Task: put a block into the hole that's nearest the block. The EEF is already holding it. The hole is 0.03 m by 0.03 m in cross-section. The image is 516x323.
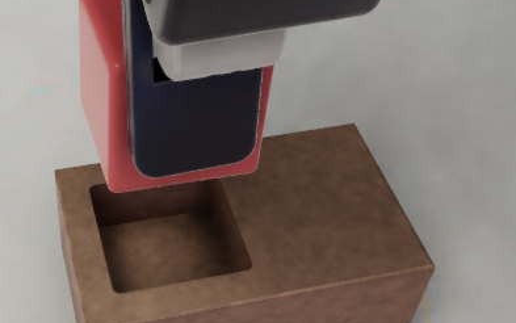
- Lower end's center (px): [164, 136]
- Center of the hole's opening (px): [167, 225]
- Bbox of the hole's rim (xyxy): [87, 165, 254, 294]
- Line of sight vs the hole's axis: 38.5°
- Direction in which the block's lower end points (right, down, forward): [-0.04, 0.75, 0.66]
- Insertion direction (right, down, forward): [-0.02, 0.69, 0.72]
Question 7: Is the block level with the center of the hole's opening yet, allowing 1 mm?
No
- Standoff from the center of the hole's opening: 24.1 mm
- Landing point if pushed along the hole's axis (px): [161, 213]
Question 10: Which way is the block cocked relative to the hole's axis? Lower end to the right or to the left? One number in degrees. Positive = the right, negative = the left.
-1.1
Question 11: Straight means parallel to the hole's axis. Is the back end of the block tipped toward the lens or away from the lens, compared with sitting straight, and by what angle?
Away from the lens, 5.3°
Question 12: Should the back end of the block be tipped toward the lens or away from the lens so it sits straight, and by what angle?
Toward the lens, 5.3°
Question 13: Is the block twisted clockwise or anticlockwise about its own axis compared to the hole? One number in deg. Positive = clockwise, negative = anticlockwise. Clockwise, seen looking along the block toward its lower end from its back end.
-1.5
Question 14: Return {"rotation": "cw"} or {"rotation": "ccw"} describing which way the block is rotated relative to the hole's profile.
{"rotation": "ccw"}
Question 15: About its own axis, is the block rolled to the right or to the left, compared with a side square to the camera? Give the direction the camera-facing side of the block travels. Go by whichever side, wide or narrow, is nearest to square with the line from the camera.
Right
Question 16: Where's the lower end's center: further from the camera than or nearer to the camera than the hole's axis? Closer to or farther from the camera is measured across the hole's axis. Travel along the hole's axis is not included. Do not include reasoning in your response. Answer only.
Further
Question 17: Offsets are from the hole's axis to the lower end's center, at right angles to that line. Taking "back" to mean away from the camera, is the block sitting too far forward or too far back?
too far back
